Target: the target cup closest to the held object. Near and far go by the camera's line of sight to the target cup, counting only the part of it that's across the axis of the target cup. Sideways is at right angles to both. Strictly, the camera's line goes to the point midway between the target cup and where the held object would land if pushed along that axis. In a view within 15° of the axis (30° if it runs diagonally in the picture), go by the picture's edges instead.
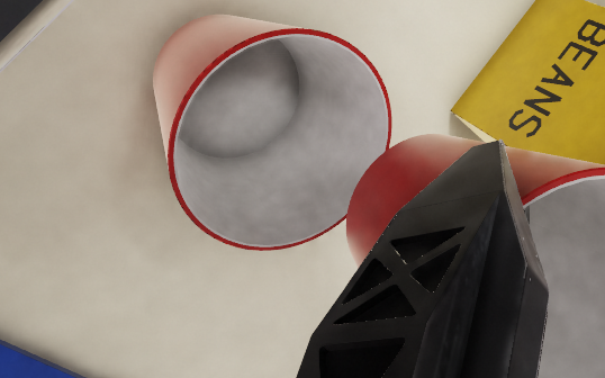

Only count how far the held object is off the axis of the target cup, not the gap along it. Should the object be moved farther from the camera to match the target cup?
No
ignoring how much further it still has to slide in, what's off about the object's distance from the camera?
it's too far
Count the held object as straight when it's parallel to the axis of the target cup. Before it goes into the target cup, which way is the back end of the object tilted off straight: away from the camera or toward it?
The back end is tilted 6° toward the camera.
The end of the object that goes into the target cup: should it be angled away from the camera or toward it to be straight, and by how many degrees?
Toward the camera, 6°
